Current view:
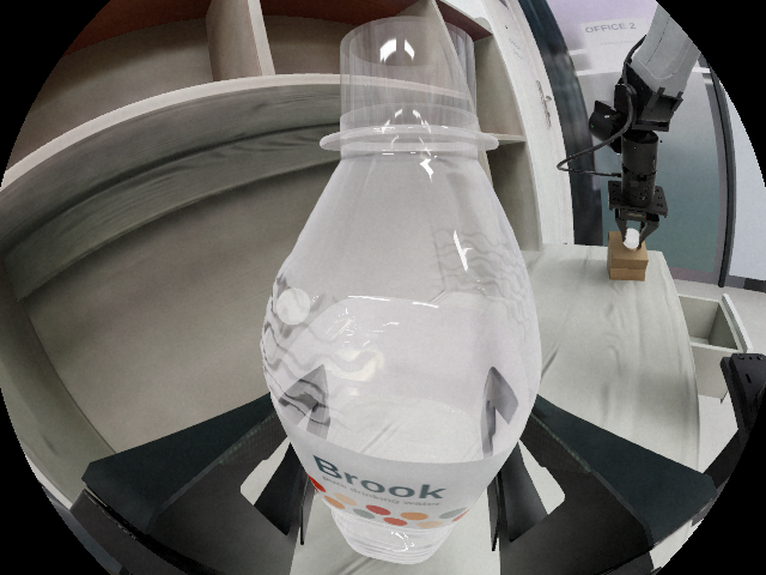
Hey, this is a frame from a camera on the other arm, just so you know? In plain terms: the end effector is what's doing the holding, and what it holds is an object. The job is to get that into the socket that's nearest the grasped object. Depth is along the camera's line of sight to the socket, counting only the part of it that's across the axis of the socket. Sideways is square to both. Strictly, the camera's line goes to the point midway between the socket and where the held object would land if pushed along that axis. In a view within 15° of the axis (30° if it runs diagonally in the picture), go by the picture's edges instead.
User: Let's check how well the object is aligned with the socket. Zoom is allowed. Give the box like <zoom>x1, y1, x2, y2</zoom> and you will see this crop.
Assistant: <zoom>550, 190, 670, 310</zoom>
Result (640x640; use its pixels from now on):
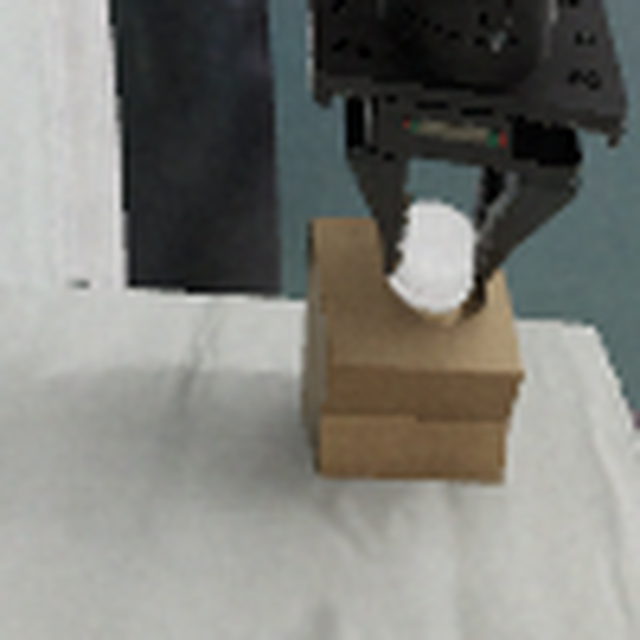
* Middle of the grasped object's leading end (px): [428, 276]
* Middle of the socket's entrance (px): [441, 284]
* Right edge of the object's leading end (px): [469, 288]
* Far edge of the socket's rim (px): [447, 249]
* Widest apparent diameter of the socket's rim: 94 px
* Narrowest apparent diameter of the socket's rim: 71 px
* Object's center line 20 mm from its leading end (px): [436, 233]
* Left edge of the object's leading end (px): [387, 263]
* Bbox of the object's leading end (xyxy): [386, 241, 470, 311]
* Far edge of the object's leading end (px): [434, 244]
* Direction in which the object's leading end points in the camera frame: [0.49, 0.58, 0.65]
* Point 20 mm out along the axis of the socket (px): [448, 242]
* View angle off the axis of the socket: 46 degrees
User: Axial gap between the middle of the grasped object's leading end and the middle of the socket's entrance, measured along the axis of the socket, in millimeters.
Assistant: Unclear from this far: roughly 0 to 49 mm. A closer look would help.
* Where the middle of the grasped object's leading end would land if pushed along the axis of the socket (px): [423, 301]
